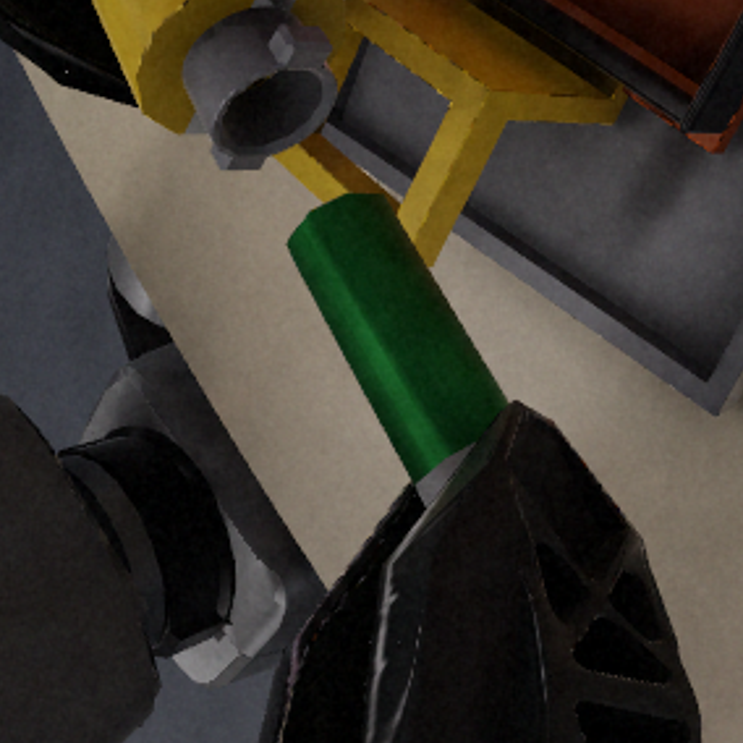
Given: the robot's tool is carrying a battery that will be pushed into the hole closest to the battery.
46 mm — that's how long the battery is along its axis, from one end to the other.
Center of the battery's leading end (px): (335, 224)
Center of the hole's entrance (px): (275, 113)
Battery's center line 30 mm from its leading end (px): (446, 419)
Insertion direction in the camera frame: [-0.47, -0.76, 0.44]
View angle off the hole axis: 54 deg
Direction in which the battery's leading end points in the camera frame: [-0.46, -0.76, 0.45]
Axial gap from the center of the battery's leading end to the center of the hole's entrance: 22.3 mm
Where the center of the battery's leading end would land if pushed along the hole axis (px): (267, 103)
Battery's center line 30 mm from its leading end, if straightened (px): (447, 418)

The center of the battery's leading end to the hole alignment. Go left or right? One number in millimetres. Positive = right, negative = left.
0.3

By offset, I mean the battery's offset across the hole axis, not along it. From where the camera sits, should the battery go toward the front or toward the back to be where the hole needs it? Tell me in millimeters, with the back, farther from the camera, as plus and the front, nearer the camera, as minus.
+3.1 mm

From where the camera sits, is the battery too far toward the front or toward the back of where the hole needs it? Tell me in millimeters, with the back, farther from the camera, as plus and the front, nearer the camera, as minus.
-3.1 mm
